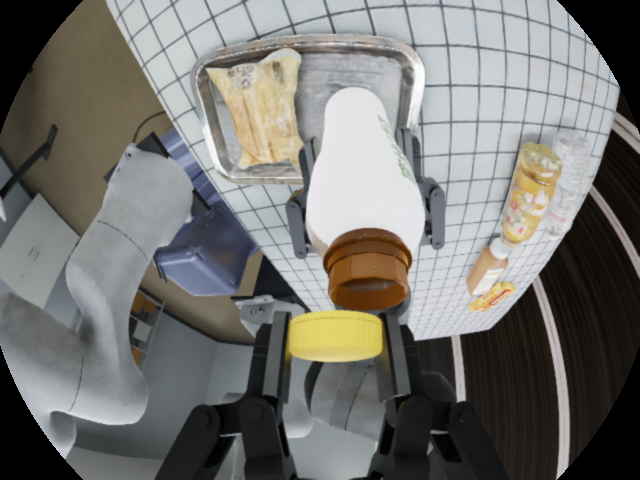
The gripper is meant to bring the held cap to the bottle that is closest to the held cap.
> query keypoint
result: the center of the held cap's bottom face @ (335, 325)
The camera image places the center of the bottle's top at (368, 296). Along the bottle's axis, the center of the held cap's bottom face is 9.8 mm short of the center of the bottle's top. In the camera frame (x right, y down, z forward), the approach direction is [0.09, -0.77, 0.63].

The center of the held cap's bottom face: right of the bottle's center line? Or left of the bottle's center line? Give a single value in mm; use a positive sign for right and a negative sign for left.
-13.8
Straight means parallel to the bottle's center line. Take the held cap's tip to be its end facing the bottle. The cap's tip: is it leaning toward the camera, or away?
toward
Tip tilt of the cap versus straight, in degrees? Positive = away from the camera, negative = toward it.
-1.8°
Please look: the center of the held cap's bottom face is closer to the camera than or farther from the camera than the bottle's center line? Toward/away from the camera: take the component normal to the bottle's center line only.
farther
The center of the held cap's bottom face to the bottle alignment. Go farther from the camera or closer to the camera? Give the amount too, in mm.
closer, 9.9 mm
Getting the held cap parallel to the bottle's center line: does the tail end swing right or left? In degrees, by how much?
left, 3.2°
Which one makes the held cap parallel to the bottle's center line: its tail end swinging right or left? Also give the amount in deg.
left, 3.2°
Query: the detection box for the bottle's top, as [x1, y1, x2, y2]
[328, 275, 408, 311]
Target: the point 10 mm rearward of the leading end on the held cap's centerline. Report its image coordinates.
(335, 347)
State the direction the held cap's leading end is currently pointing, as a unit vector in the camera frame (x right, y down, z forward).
[0.03, -0.79, 0.61]
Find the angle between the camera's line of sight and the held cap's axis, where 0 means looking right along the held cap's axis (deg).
73.3°
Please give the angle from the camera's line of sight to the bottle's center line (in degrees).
64.4°
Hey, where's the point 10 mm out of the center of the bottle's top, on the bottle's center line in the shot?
(369, 318)
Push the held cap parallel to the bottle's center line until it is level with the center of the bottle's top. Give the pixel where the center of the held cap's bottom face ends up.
(336, 305)
